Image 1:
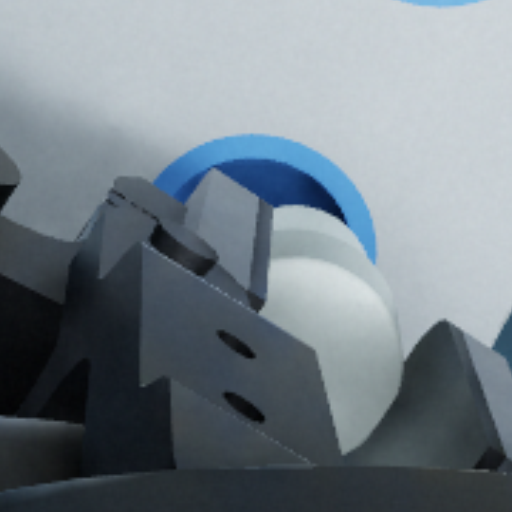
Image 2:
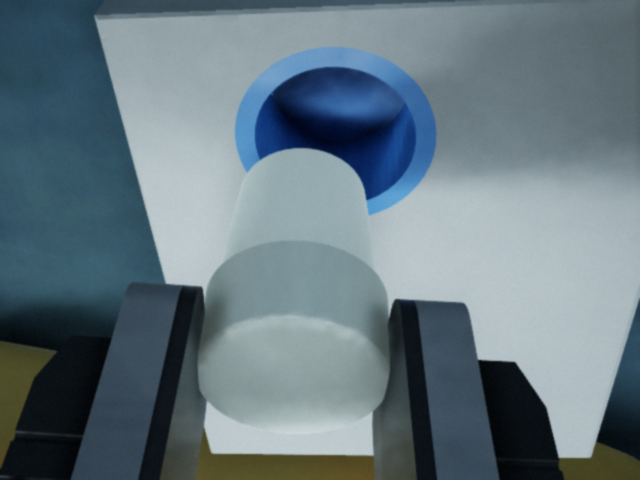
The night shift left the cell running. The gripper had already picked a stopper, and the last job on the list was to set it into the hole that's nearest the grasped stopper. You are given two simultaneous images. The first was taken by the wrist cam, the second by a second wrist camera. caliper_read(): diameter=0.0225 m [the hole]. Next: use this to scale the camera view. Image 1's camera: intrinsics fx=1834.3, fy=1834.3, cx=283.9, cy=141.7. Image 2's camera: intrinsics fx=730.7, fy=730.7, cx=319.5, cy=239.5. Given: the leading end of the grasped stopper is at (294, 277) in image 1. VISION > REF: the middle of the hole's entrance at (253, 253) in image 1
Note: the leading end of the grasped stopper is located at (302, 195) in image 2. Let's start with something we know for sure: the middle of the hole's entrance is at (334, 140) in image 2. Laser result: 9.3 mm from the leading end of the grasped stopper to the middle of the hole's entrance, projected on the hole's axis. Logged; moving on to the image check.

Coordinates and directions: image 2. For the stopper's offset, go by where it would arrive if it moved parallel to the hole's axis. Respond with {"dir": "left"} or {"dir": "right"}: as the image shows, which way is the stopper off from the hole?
{"dir": "left"}
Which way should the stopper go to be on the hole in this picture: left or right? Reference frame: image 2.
right
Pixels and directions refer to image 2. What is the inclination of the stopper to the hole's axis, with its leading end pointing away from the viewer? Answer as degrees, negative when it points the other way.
-4
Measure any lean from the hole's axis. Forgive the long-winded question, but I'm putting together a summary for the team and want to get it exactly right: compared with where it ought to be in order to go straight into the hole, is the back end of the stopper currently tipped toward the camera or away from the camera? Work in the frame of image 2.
Away
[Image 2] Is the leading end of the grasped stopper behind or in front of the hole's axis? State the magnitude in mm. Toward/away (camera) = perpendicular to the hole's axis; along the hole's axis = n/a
behind, 3 mm
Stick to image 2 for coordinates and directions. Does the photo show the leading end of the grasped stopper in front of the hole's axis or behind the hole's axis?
behind
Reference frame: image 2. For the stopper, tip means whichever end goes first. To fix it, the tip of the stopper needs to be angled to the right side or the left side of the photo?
It needs to be angled to the right side.
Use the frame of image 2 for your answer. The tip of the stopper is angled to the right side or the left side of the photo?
It is angled to the left side.
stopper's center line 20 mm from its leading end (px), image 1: (293, 332)
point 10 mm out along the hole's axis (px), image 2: (331, 182)
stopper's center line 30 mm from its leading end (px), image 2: (292, 383)
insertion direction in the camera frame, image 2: [0.05, -0.64, 0.77]
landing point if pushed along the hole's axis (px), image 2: (307, 156)
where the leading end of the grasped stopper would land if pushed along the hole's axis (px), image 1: (294, 249)
